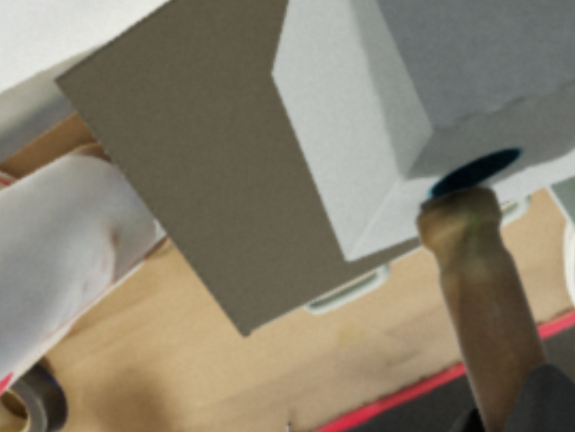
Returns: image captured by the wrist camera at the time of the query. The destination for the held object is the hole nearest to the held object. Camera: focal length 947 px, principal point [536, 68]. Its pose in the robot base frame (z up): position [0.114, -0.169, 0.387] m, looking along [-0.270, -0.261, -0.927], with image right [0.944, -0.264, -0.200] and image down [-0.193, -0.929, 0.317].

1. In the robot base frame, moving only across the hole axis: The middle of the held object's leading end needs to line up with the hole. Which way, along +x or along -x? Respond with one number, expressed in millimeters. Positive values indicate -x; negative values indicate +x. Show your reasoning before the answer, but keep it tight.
Move right ≈ 5.2 mm, along [0.90, 0.10, -0.42]
Move farther from the camera ≈ -8.2 mm, along [-0.31, -0.53, -0.79]
x: 5.2 × 0.9 + -8.2 × -0.31 = 7.2 mm
Answer: -7.2

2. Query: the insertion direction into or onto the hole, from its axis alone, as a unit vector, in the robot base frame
[-0.30, 0.84, -0.44]

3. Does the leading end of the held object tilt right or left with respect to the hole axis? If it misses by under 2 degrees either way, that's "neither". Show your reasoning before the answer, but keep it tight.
Leading end at [453, 202]
20 mm back along its center line: [496, 317]
If it were straight, that would be at [503, 317]
The difference has a component of 5.7 px left
At about 6.46 px/mm, that's 5.7 / 6.46 = 0.9 mm
Its tail end leans asin(0.9 / 20) = 3° that way, so its leading end points right
Answer: right

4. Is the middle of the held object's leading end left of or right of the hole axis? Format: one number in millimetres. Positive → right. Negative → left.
-5.2

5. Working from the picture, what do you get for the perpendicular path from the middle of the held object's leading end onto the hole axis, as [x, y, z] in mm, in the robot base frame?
[7.2, 4.9, 4.3]

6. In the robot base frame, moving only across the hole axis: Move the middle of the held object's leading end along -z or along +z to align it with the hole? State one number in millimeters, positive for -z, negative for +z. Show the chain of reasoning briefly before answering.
Move right ≈ 5.2 mm, along [0.90, 0.10, -0.42]
Move farther from the camera ≈ -8.2 mm, along [-0.31, -0.53, -0.79]
z: 5.2 × -0.42 + -8.2 × -0.79 = 4.3 mm
Answer: -4.3

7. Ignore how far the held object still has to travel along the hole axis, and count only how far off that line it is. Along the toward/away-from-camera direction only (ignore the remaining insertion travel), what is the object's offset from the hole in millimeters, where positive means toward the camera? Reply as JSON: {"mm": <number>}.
{"mm": -8.2}

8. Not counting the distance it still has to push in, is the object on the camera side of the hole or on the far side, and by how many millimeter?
On the far side, 8.2 mm.

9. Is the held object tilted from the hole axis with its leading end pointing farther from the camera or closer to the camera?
farther

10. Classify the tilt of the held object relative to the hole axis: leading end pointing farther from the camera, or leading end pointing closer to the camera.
farther

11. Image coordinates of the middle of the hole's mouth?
[475, 172]

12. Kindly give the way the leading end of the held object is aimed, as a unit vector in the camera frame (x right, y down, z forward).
[-0.37, -0.83, 0.41]

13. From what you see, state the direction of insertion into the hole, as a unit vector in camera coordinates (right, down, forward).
[-0.42, -0.86, 0.27]

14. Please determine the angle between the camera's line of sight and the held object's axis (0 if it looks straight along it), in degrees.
71 degrees

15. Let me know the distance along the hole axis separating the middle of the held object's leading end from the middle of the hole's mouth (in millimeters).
1.2 mm

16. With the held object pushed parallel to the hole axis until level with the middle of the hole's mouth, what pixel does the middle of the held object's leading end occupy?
[450, 195]

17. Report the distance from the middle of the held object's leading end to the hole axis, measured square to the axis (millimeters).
9.7 mm
